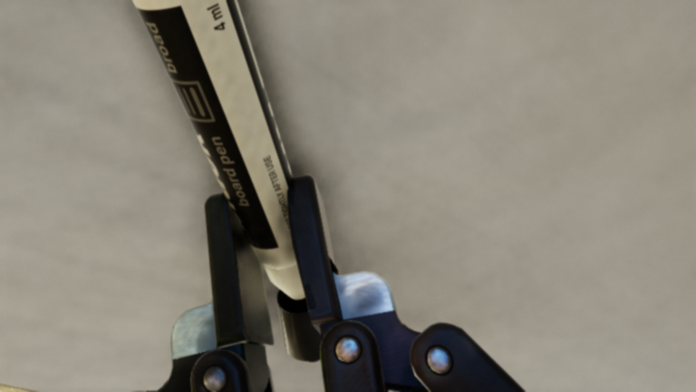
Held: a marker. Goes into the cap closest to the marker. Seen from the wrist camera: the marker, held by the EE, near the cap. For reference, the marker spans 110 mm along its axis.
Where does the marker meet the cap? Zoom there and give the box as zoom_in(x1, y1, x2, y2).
zoom_in(170, 150, 370, 350)
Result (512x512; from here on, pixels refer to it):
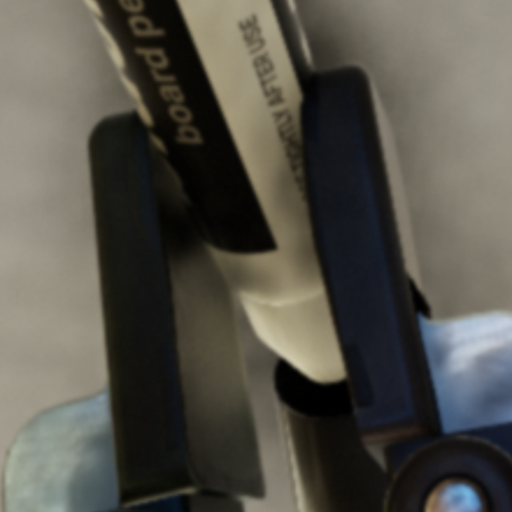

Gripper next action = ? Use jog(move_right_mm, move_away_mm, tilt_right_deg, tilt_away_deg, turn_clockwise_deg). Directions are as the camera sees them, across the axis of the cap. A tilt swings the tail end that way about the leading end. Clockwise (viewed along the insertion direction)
jog(-0.5, 0.4, 5, 2, 0)

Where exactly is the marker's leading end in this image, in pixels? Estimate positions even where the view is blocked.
(332, 355)

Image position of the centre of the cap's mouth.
(332, 372)

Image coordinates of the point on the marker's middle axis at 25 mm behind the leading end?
(277, 215)

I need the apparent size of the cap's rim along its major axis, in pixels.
119

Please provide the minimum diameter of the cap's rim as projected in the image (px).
88

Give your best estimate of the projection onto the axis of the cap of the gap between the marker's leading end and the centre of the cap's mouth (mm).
3

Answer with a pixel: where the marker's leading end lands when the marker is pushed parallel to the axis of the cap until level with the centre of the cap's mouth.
(337, 373)
